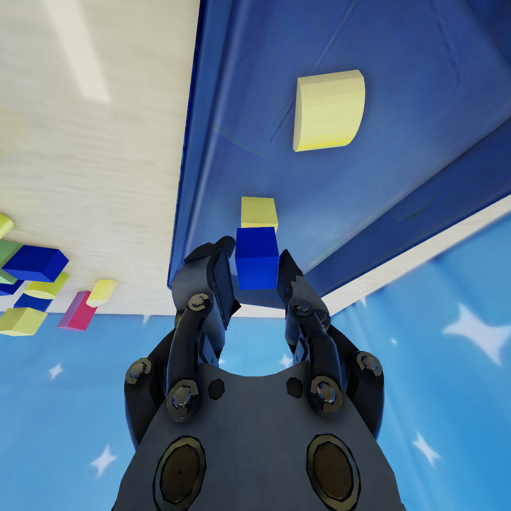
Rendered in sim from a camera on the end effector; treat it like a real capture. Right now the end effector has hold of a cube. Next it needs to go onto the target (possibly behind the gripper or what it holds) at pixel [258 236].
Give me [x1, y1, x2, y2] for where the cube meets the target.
[210, 190, 310, 290]
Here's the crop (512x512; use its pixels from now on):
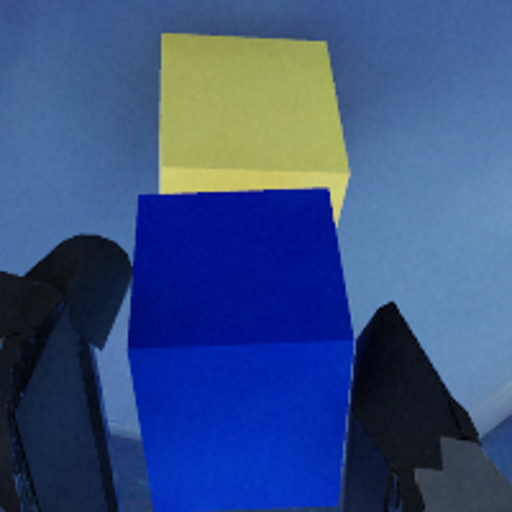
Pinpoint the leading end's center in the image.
(236, 282)
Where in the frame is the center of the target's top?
(248, 237)
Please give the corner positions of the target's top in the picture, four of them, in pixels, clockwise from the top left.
(161, 166), (351, 173), (320, 296), (158, 292)
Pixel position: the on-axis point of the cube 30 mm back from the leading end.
(243, 435)
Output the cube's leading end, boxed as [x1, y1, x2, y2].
[138, 187, 329, 361]
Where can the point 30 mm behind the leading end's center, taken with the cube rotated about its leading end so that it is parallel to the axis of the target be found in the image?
(245, 451)
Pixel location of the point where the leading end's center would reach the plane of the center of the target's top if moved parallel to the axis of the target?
(235, 250)
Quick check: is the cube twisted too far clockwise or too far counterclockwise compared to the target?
counterclockwise
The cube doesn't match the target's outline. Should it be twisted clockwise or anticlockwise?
clockwise
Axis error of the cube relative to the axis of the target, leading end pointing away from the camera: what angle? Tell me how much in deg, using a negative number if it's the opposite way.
8
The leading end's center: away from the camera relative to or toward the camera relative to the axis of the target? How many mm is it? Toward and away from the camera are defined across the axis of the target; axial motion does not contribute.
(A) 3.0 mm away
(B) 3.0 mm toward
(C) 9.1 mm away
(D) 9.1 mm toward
A
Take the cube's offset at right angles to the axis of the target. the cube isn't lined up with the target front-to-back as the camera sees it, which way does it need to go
forward, toward the camera
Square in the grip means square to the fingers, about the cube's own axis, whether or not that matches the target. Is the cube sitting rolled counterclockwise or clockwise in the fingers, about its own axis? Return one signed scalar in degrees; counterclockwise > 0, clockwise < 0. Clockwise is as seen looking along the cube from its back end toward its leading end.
0
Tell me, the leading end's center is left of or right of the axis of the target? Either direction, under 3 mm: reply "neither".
neither
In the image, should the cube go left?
No
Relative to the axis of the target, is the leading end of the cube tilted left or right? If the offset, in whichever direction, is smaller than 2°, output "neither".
neither
